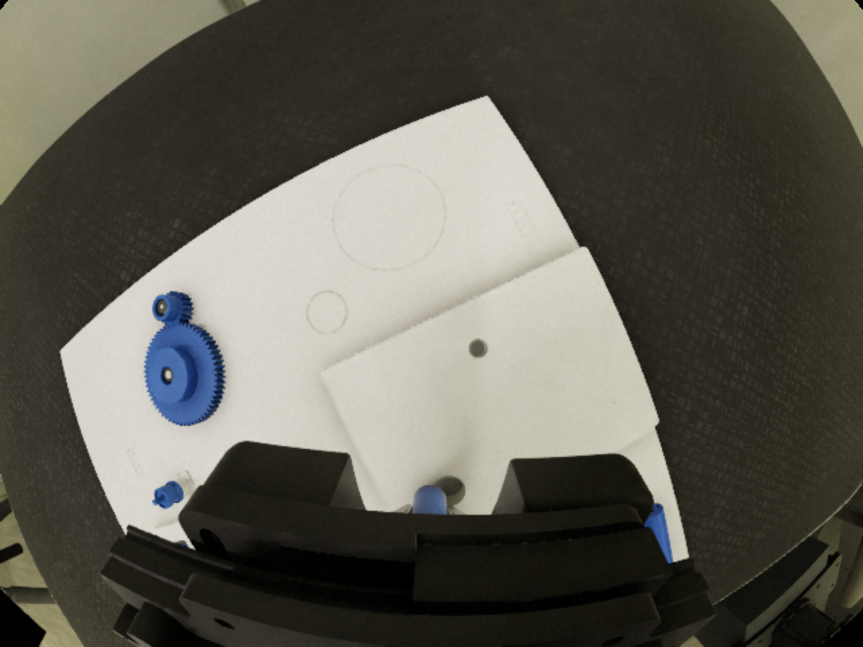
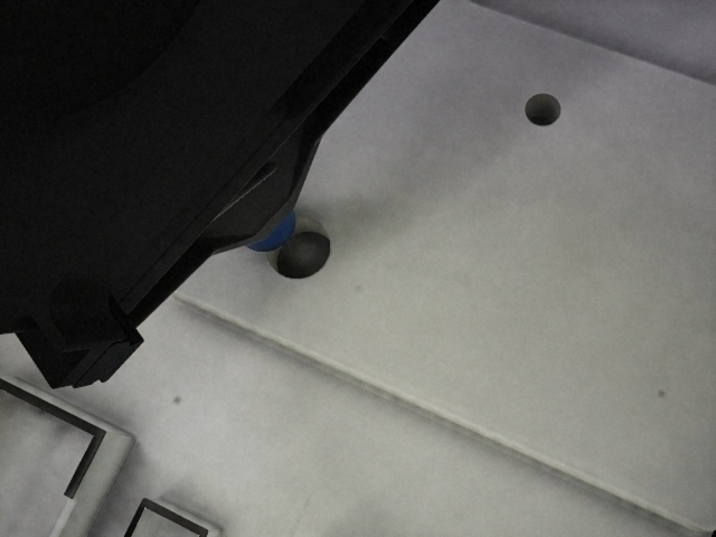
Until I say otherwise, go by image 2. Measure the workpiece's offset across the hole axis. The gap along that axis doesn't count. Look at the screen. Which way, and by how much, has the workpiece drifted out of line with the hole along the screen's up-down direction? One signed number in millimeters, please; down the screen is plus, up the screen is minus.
-5.5 mm
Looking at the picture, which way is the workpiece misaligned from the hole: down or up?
Up
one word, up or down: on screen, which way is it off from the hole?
up
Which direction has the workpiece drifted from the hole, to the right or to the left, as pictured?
It has drifted to the left.
